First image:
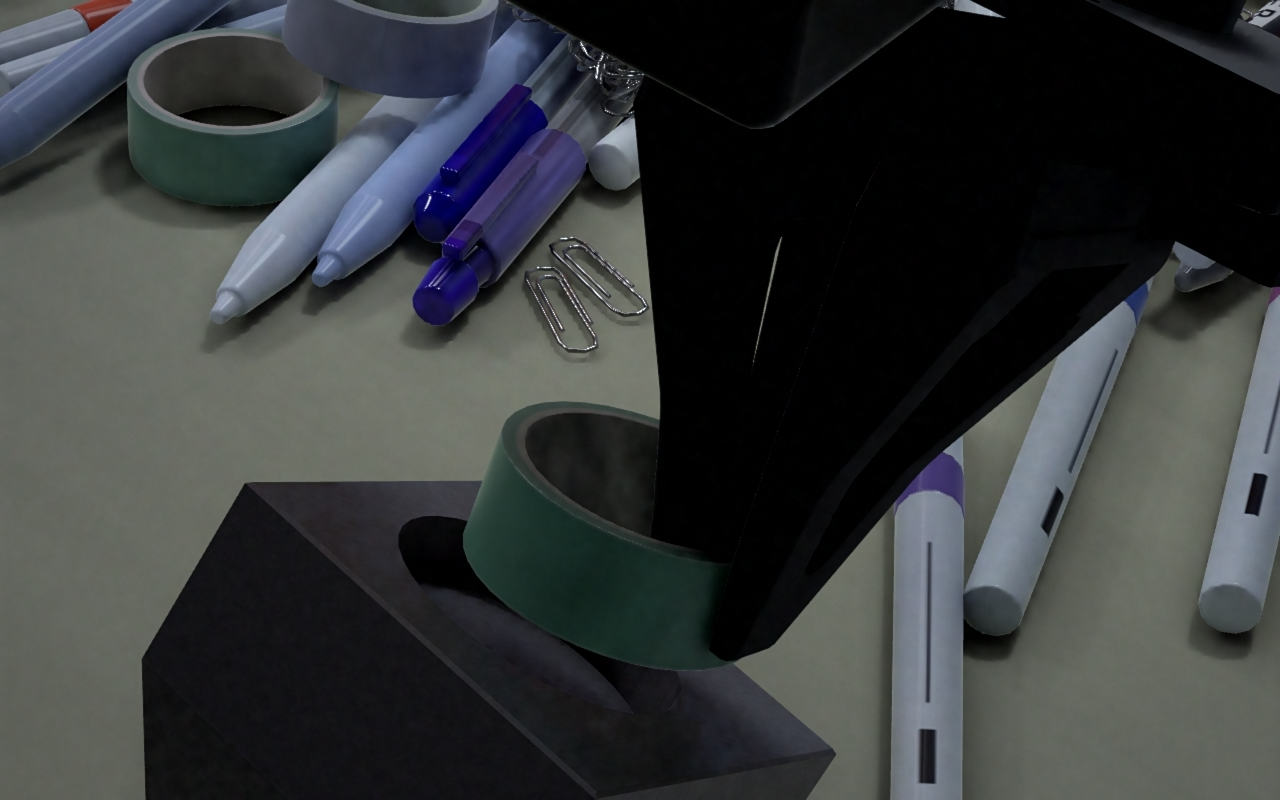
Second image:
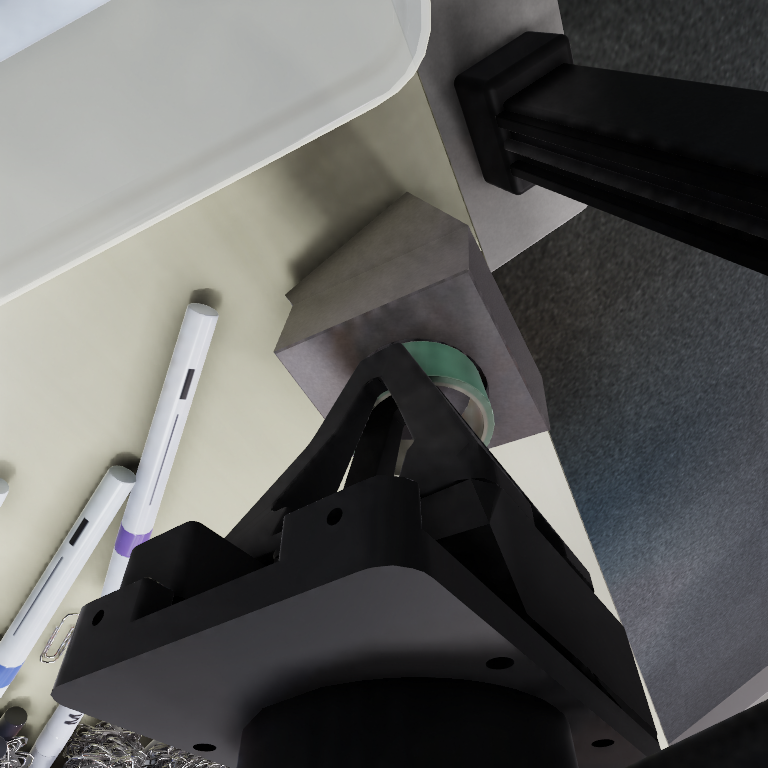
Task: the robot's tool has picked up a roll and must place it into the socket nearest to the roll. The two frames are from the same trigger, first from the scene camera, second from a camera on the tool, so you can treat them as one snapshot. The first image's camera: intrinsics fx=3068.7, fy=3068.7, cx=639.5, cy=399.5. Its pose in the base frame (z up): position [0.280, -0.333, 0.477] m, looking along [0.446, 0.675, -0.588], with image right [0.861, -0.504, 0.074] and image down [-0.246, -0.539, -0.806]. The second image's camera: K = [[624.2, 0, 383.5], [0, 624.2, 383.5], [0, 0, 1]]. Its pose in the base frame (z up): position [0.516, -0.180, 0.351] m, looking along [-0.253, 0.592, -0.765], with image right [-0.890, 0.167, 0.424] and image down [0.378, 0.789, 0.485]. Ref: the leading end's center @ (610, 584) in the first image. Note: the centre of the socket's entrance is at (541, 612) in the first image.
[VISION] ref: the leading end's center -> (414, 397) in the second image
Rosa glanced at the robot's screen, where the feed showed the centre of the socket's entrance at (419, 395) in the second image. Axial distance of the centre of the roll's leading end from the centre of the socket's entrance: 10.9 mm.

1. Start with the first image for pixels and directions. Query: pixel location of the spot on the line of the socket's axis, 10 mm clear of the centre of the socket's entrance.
(577, 555)
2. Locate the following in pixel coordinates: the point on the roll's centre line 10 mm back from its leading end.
(634, 523)
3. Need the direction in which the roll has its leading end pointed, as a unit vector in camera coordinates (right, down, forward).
[-0.33, 0.87, 0.37]
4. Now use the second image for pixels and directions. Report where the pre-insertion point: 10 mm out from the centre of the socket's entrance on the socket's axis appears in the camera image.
(418, 415)
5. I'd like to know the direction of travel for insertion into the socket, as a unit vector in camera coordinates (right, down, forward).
[0.10, -0.61, 0.79]
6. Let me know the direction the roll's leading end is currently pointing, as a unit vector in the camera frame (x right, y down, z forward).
[-0.11, -0.62, 0.78]
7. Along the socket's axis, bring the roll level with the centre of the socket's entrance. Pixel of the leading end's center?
(416, 376)
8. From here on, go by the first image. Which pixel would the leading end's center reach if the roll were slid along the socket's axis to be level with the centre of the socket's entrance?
(570, 647)
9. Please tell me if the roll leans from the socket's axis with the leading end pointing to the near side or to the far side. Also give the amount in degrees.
7° to the far side
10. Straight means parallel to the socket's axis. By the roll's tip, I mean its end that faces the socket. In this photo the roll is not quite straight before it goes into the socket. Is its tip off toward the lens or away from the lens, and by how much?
Away from the lens, 7°
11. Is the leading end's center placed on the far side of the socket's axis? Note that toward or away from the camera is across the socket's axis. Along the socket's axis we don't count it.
No
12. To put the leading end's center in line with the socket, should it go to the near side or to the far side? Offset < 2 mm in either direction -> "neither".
Far side
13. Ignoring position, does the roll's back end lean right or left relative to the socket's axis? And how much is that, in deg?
10° left
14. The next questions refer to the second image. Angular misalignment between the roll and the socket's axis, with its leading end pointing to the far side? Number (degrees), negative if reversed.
0
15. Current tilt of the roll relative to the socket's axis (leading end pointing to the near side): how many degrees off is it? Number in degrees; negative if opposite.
0
